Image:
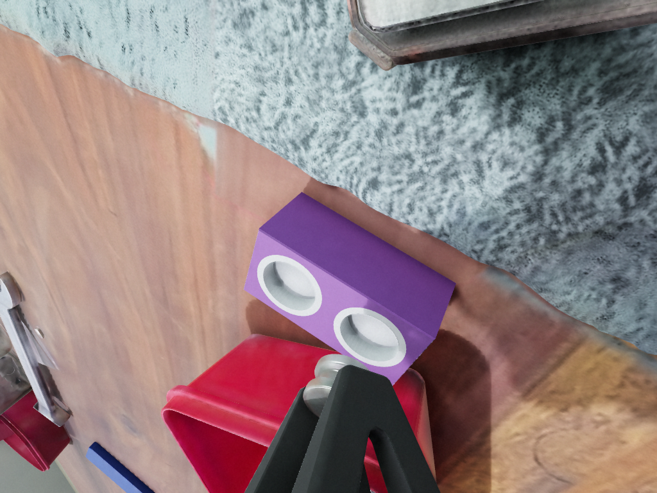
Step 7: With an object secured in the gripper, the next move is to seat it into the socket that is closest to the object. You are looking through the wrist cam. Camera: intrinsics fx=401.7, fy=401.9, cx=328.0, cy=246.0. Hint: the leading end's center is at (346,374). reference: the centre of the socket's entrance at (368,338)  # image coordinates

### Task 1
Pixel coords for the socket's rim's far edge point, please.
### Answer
(359,354)

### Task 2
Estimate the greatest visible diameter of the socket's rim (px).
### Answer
64

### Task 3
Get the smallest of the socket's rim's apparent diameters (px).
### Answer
40

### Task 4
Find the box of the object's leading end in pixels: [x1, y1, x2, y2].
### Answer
[317, 353, 375, 394]

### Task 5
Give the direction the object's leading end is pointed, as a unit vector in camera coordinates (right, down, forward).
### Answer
[0.36, -0.57, 0.74]

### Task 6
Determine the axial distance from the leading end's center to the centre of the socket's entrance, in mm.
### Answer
22.3

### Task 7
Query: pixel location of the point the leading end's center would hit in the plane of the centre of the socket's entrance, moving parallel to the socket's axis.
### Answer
(375,321)

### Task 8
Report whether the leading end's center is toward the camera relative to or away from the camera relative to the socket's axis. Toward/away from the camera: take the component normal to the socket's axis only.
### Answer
toward

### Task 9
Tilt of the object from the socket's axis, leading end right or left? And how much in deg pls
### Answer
6.1° left

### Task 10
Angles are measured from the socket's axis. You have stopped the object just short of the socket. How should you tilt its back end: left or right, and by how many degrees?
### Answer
Left, 6.1°
